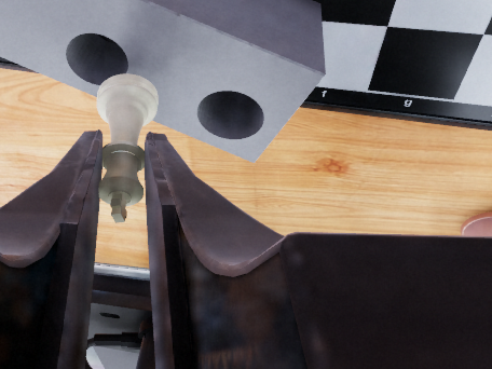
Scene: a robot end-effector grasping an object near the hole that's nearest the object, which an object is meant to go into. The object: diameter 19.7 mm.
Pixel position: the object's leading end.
(127, 96)
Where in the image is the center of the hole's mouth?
(96, 60)
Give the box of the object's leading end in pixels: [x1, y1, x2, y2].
[97, 72, 158, 117]
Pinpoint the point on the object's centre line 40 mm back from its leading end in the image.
(119, 199)
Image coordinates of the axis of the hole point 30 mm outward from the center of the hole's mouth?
(68, 117)
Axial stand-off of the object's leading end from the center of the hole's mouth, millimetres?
17.4 mm
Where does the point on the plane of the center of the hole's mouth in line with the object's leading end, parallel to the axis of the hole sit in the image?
(140, 63)
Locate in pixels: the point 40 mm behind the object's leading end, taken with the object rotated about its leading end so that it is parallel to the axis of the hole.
(90, 194)
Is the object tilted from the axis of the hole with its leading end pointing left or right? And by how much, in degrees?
left, 11°
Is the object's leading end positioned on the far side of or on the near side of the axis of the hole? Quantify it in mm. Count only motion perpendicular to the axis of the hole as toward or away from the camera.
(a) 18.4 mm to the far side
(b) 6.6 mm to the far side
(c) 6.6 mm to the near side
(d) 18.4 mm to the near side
c
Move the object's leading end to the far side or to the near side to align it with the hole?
far side
